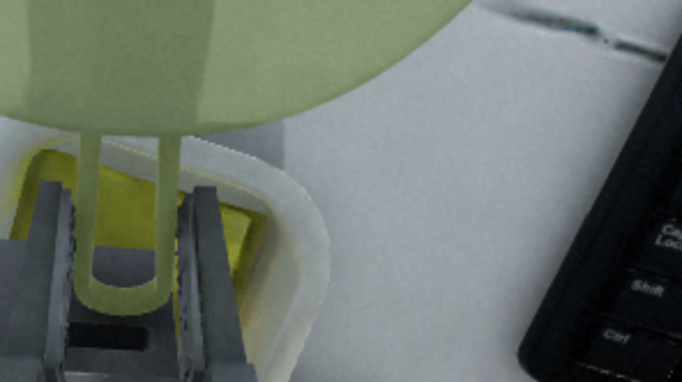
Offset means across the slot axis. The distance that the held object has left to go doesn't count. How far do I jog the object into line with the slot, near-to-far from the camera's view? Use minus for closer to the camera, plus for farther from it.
-8.6 mm

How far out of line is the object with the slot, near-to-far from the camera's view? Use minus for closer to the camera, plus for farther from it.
+8.6 mm

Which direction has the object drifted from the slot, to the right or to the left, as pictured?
It has drifted to the right.

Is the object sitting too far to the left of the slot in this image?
No

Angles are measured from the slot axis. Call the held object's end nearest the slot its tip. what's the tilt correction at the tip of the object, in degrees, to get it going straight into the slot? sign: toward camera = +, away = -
+6°

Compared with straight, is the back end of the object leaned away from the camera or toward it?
Toward the camera

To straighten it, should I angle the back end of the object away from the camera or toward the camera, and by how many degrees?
Away from the camera, 6 degrees

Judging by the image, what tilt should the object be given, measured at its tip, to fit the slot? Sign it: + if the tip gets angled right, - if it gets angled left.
-4°
